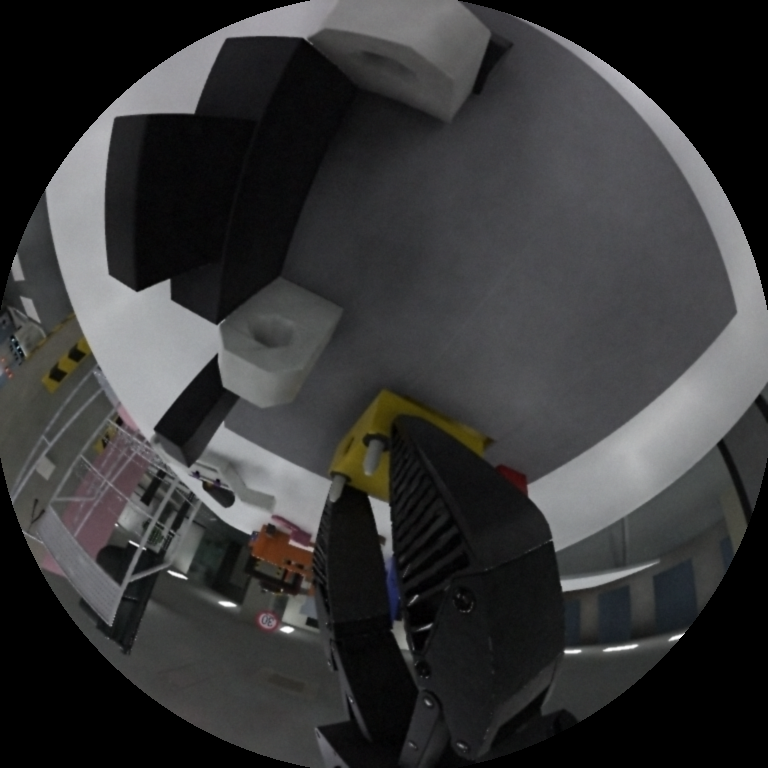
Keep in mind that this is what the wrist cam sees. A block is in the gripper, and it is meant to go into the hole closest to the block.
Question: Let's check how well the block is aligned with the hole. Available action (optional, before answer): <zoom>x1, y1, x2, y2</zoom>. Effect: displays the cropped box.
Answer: <zoom>240, 240, 530, 530</zoom>
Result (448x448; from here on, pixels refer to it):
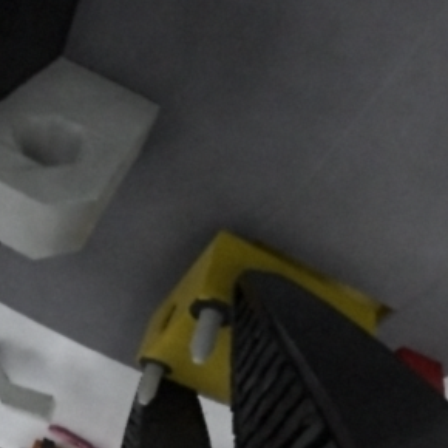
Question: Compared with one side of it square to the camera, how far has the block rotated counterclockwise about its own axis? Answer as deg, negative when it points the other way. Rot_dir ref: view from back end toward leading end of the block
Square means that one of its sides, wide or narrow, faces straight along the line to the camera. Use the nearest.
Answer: -25
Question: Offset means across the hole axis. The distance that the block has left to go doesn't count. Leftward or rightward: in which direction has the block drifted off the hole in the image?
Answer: Leftward
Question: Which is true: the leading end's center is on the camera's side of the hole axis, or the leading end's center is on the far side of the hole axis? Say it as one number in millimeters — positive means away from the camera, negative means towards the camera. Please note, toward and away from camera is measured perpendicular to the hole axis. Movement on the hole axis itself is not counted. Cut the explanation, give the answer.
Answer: -9.6
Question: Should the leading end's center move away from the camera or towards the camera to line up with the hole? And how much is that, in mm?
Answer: 9.6 mm away
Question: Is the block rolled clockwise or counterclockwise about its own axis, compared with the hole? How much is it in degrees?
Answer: 1 deg clockwise
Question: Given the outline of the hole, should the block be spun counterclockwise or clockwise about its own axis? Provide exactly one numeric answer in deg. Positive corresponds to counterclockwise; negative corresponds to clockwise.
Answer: 1
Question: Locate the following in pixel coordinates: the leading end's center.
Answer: (256, 312)
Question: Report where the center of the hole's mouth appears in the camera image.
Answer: (283, 320)
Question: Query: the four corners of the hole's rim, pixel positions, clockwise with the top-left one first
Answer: (255, 239), (396, 311), (301, 373), (182, 323)
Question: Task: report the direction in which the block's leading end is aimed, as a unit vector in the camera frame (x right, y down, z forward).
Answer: [0.21, -0.67, 0.71]
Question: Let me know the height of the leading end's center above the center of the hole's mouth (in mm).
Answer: 5.2
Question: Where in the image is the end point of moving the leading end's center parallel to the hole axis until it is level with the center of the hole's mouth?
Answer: (259, 297)
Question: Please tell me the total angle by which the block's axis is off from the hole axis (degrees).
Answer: 2
